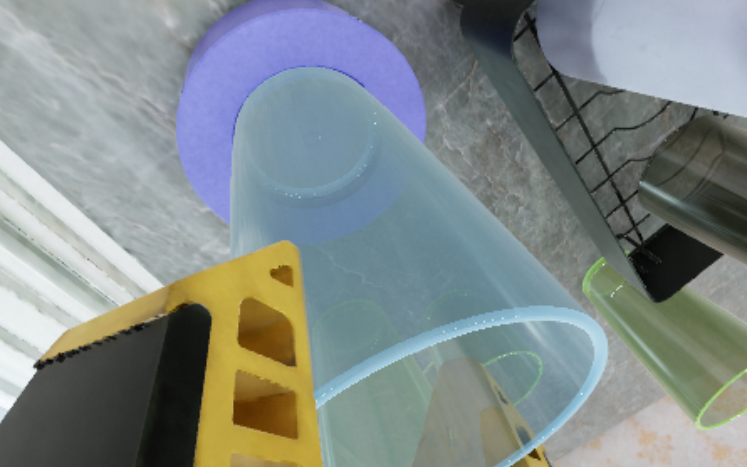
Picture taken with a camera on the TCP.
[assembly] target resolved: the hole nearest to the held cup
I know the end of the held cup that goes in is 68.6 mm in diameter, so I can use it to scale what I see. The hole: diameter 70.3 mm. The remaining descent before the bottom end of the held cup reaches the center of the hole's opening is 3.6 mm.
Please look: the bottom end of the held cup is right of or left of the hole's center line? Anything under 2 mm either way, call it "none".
none
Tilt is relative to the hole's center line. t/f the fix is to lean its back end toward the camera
true
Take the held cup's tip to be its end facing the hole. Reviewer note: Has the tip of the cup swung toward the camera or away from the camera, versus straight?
The tip has swung 6.0° toward the camera.
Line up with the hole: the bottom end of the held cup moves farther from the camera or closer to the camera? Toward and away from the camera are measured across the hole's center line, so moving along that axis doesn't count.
farther
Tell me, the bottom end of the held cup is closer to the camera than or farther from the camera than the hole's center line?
closer
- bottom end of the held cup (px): (310, 136)
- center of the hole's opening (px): (313, 143)
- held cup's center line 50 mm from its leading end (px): (337, 200)
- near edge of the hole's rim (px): (280, 71)
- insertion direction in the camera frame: [-0.33, -0.52, 0.79]
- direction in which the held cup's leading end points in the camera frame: [-0.34, -0.60, 0.72]
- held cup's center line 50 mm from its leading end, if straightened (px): (334, 189)
